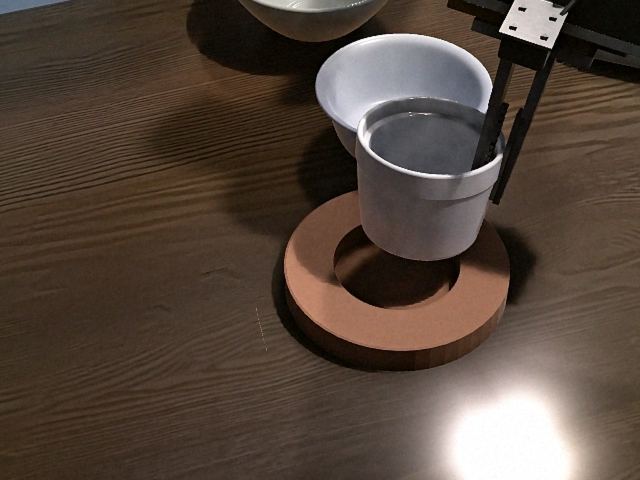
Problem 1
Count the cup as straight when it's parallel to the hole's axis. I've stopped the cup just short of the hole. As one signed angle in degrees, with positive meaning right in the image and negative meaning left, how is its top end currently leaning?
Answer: 3°
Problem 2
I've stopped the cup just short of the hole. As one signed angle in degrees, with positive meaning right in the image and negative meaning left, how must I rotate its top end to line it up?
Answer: -3°
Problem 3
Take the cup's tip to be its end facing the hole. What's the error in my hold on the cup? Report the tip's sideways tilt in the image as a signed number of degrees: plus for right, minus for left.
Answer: -3°
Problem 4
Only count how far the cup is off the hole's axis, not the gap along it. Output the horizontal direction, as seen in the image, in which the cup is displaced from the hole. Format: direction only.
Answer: right
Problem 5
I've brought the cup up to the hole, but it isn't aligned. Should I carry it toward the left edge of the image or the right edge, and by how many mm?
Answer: The left edge, 12 mm
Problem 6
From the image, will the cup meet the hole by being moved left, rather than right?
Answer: Yes
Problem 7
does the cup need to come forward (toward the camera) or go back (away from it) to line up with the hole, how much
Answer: forward, 14 mm
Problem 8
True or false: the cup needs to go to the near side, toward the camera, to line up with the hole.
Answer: True
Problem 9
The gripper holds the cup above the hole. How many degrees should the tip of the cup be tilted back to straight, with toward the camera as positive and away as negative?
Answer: -8°
